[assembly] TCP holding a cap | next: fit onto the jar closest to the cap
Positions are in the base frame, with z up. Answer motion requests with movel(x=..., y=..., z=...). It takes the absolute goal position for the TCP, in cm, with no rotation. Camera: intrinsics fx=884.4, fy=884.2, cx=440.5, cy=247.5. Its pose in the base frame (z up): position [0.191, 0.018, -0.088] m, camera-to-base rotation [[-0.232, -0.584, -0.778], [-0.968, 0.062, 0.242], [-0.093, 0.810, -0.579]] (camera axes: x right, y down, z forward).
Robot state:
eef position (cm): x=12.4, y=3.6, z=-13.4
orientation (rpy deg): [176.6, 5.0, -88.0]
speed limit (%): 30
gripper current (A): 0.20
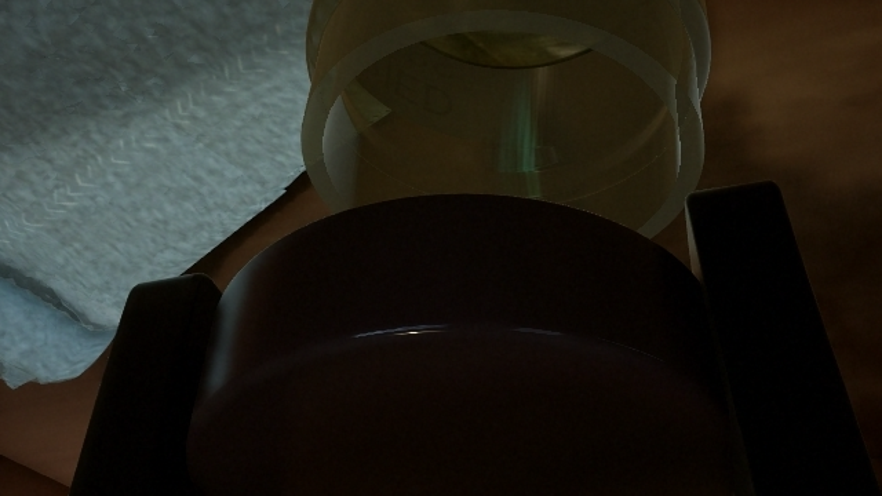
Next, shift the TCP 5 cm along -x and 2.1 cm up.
movel(x=7.4, y=3.6, z=-11.3)
